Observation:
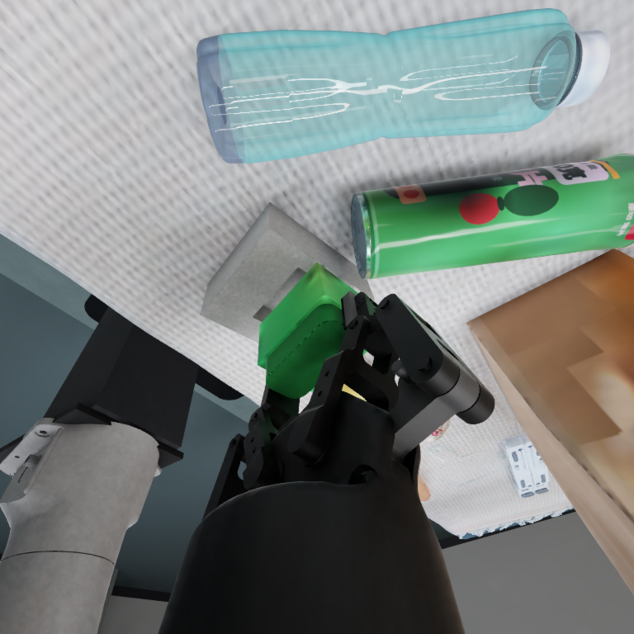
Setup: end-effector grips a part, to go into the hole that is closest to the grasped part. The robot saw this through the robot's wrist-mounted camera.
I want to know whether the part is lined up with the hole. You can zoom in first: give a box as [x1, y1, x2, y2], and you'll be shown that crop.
[190, 180, 440, 430]
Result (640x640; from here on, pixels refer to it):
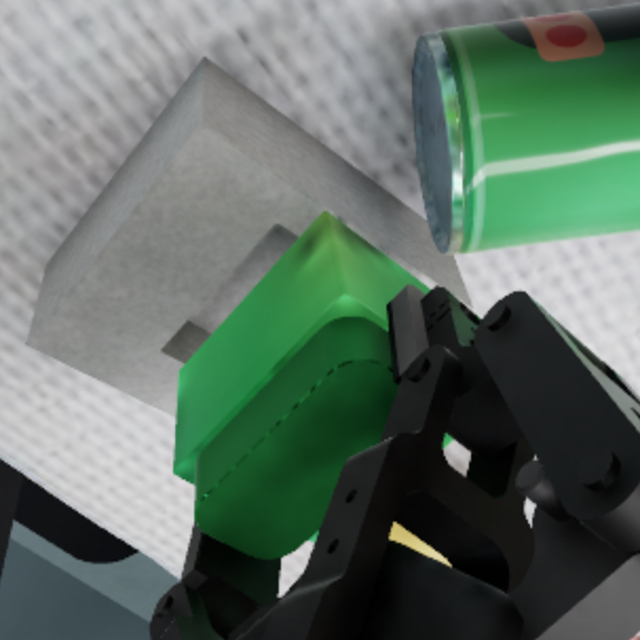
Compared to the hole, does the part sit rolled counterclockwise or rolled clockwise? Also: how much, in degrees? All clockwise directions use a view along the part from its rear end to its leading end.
Clockwise, 1 deg
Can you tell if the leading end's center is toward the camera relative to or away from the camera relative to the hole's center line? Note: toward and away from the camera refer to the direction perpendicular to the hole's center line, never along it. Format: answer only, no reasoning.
Toward
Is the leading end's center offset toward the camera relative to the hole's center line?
Yes
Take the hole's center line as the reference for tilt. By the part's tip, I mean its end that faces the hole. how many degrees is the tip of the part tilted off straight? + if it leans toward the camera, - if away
-6°
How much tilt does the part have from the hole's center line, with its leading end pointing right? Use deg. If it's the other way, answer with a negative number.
-1
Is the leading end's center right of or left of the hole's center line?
Right
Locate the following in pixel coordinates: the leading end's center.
(335, 354)
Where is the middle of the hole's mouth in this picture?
(291, 334)
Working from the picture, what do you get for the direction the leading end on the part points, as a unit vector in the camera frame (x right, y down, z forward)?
[-0.11, -0.57, 0.82]
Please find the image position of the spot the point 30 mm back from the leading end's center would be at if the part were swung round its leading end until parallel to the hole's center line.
(348, 432)
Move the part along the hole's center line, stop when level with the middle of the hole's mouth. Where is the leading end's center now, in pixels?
(320, 260)
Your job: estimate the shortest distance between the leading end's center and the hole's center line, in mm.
31.3 mm
